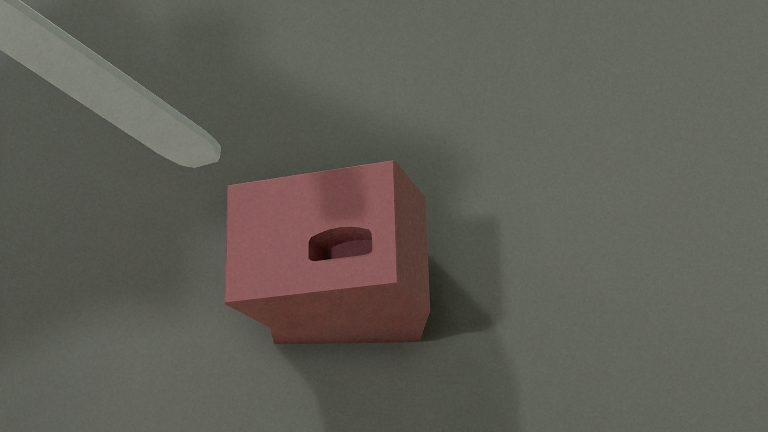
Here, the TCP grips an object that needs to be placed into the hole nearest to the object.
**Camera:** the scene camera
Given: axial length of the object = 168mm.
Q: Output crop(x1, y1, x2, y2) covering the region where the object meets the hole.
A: crop(60, 0, 480, 420)
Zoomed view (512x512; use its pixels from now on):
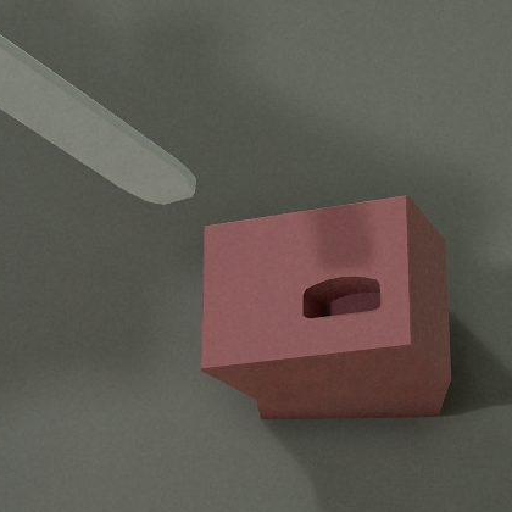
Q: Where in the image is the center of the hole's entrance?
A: [341, 295]
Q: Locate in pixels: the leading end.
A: [178, 194]
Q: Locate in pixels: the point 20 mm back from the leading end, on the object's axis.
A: [92, 136]
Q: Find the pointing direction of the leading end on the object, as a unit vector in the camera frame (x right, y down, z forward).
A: [0.49, 0.38, 0.78]
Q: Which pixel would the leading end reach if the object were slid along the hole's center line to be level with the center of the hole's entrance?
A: [308, 295]
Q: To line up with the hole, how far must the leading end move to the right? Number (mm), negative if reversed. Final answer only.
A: +7
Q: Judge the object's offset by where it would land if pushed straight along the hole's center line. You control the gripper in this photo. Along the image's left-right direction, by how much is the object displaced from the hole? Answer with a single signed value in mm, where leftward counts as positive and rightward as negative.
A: +7 mm
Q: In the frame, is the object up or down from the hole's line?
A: It's up from the line in the frame.
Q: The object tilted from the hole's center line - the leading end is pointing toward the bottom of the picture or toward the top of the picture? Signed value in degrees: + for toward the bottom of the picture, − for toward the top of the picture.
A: +6
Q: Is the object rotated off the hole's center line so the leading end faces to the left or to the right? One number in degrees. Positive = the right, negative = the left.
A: +11
